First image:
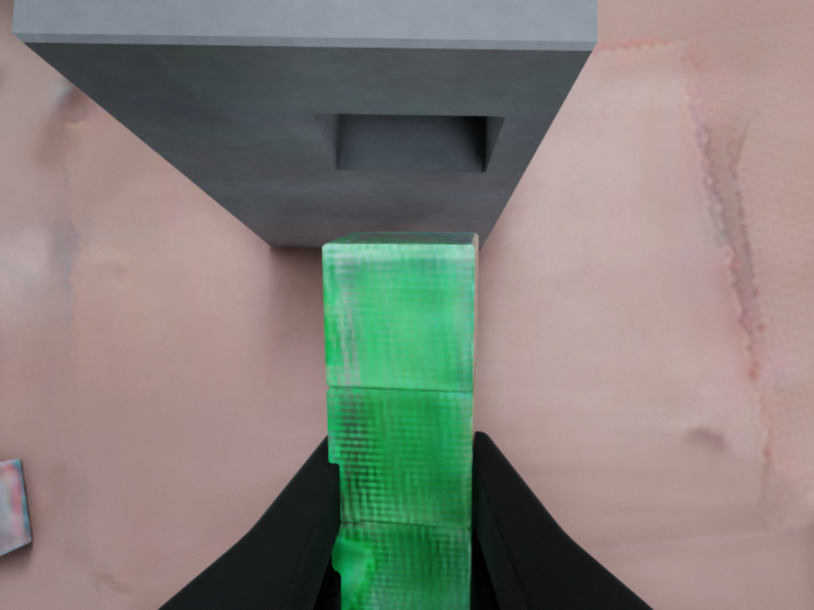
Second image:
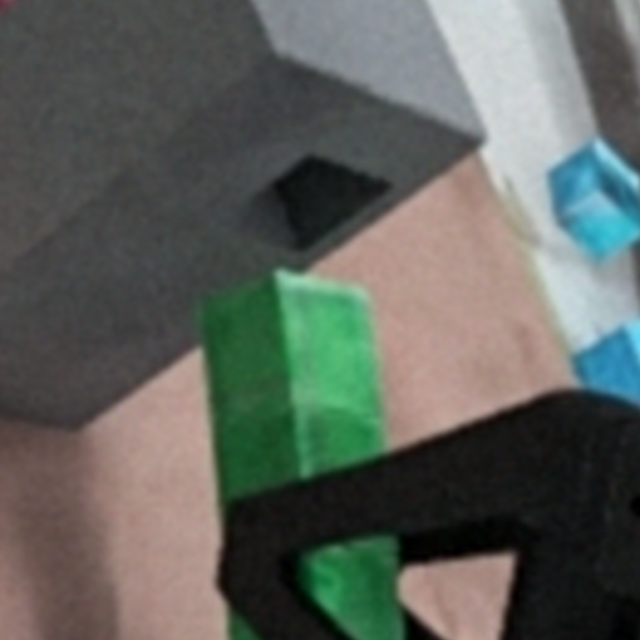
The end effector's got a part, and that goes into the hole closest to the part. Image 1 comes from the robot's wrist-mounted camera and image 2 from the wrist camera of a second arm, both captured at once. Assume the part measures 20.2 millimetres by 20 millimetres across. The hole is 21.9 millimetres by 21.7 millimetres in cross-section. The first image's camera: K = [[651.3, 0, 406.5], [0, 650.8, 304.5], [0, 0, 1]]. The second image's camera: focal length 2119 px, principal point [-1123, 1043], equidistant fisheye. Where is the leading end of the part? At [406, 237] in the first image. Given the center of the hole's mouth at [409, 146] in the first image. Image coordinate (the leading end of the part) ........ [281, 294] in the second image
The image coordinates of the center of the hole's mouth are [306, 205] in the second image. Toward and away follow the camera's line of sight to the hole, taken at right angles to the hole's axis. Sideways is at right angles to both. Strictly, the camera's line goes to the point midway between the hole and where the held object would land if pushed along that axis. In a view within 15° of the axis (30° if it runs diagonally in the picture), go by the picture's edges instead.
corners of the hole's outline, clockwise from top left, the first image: [312, 113], [505, 116], [485, 172], [336, 170]
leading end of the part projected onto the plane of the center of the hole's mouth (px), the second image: [260, 237]
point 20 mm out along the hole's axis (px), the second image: [350, 321]
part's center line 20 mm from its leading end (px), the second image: [297, 424]
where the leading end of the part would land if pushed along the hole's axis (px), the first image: [408, 170]
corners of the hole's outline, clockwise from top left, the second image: [213, 226], [309, 152], [396, 185], [302, 253]
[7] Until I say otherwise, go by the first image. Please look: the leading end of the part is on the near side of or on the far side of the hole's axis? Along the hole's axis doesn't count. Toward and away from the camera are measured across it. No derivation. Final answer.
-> far side
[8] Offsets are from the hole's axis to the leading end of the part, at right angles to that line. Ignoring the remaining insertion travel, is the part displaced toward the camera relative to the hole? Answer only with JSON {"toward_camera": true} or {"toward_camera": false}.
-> {"toward_camera": false}
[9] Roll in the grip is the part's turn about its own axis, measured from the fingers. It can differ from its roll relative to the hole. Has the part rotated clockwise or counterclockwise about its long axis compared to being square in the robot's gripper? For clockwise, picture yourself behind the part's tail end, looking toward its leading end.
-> counterclockwise
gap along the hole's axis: 10 mm
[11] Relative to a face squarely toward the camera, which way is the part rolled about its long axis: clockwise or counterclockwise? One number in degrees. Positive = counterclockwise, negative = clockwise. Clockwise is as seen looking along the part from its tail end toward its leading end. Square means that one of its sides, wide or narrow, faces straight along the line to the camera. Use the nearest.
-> +8
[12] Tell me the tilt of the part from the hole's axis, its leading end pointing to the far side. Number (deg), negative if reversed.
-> -16
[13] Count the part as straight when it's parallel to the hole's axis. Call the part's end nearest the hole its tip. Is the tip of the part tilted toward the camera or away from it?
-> toward
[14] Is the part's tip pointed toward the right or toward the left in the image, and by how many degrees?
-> Toward the left, 2°
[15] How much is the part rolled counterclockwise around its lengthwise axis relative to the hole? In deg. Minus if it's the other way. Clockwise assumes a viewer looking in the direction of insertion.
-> +7
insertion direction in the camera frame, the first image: [0.02, -1.00, 0.09]
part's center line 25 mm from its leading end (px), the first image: [407, 401]
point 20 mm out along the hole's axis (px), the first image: [406, 299]
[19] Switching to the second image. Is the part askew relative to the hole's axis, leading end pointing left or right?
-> right
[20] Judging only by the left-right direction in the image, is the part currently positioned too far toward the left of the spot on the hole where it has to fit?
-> Yes
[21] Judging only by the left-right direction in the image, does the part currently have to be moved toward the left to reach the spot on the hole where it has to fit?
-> No
